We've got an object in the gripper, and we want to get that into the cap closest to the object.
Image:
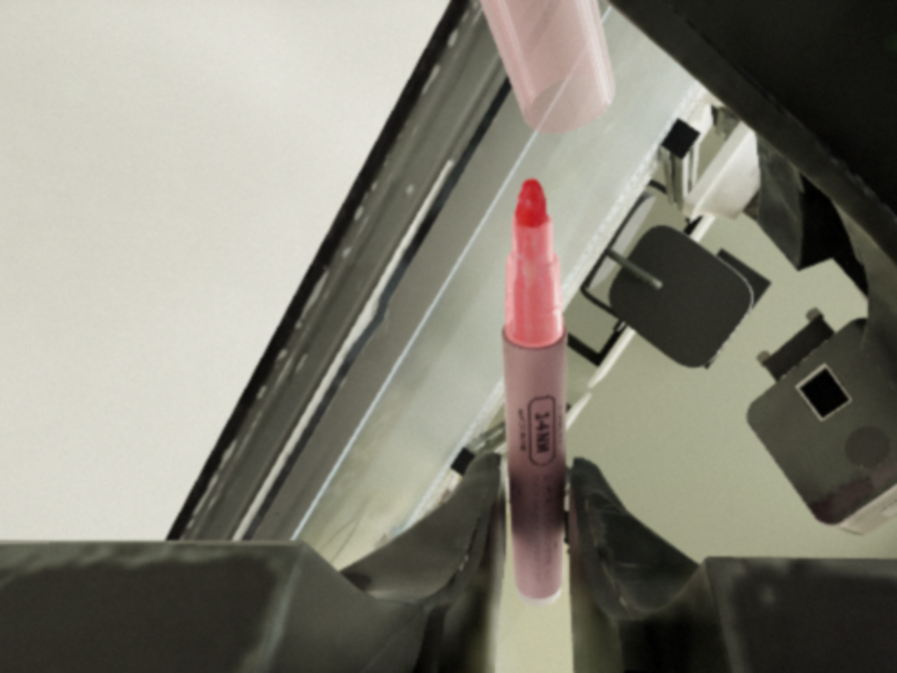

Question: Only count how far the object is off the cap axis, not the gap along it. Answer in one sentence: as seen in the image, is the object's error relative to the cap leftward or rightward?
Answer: Its error is leftward.

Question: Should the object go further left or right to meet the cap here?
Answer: right

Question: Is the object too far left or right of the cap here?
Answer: left

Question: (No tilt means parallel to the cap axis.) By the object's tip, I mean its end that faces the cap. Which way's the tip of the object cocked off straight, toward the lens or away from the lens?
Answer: Away

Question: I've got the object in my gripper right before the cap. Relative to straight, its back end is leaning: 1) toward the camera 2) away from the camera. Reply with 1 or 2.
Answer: 1

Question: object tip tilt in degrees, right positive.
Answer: 19

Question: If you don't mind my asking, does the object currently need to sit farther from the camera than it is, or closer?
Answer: farther

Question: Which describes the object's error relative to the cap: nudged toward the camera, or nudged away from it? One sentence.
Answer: It's nudged toward the camera.
